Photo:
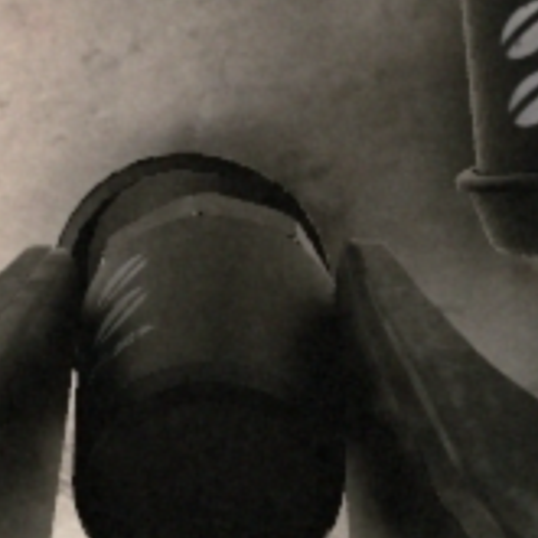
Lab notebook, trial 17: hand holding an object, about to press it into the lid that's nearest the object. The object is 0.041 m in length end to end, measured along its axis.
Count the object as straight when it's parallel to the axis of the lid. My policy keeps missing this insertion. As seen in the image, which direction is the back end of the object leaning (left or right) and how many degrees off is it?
Right, 6.4 degrees
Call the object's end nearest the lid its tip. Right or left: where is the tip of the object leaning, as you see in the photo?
left
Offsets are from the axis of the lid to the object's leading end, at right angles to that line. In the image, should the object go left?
Yes
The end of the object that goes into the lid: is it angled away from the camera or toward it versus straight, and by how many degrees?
Toward the camera, 3.2°
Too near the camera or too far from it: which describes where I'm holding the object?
Too near the camera.
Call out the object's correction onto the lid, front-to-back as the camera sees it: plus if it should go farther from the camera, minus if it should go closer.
+2.6 mm
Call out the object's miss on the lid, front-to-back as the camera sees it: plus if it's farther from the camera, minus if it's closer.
-2.6 mm
